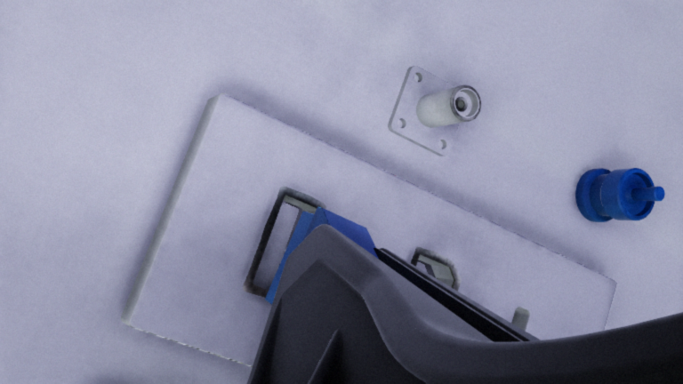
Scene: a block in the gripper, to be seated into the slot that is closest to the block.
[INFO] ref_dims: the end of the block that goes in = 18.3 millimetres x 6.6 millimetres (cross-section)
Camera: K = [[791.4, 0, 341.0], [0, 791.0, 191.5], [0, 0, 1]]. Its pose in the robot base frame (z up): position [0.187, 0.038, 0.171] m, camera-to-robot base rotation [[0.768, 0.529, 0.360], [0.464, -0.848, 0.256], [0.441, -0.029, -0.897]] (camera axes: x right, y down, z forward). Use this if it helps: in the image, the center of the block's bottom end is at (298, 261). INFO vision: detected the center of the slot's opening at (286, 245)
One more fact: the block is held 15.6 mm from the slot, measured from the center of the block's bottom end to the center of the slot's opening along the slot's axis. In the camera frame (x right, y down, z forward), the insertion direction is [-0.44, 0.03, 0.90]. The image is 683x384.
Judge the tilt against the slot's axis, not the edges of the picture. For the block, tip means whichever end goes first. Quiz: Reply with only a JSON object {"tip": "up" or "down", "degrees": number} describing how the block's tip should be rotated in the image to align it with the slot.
{"tip": "down", "degrees": 7}
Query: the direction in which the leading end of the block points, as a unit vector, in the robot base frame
[-0.01, 0.13, -0.99]
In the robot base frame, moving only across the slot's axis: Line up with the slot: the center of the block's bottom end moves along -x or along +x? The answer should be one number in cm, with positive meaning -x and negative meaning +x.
-0.2
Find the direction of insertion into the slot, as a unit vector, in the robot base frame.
[0.00, 0.00, -1.00]
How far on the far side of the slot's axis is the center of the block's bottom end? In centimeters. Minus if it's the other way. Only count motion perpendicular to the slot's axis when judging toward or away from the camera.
-0.3
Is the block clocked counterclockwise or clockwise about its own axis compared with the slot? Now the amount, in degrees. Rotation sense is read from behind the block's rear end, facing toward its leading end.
clockwise, 1°
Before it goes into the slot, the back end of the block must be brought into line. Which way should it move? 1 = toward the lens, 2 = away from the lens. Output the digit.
2
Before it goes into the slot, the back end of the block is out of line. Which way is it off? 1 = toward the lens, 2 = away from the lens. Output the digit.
1
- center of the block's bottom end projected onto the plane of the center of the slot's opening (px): (269, 257)
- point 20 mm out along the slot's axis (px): (326, 248)
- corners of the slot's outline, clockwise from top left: (284, 193), (319, 208), (287, 297), (251, 284)
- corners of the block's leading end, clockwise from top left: (303, 210), (332, 223), (294, 311), (264, 299)
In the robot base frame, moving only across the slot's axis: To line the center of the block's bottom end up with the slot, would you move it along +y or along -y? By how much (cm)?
+y, 0.4 cm
